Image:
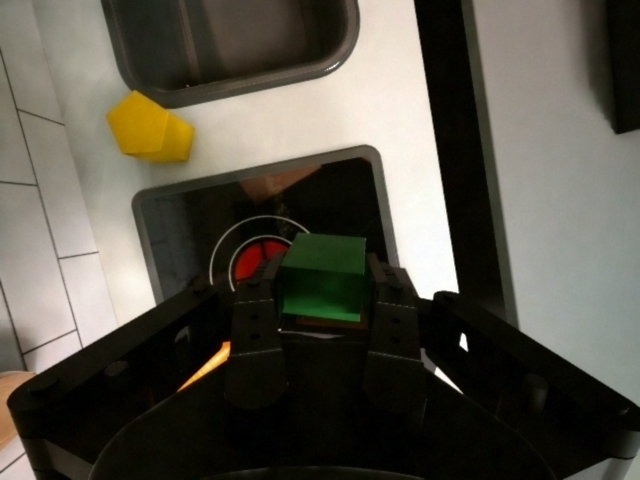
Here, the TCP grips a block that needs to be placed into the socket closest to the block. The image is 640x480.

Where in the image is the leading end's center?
(325, 294)

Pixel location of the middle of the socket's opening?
(341, 299)

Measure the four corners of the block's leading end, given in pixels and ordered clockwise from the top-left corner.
(298, 272), (361, 278), (359, 322), (281, 312)

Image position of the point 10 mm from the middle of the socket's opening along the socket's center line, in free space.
(343, 283)

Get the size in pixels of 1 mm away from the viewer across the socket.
1.0

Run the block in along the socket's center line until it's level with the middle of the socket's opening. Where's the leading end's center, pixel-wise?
(324, 301)

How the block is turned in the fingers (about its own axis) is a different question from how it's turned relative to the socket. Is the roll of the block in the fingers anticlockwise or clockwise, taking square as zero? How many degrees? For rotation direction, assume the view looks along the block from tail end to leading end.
Clockwise, 8°

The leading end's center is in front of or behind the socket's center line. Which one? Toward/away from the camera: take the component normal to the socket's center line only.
In front

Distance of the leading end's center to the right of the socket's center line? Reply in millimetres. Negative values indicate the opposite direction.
-9.1

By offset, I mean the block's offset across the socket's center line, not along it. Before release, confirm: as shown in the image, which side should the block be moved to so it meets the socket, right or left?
Right

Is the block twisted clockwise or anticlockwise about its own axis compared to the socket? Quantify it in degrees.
Clockwise, 7°

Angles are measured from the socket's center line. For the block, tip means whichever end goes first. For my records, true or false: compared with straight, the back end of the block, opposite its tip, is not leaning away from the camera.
True

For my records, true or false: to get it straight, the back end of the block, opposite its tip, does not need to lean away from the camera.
False

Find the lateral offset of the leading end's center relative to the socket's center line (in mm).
10.1 mm
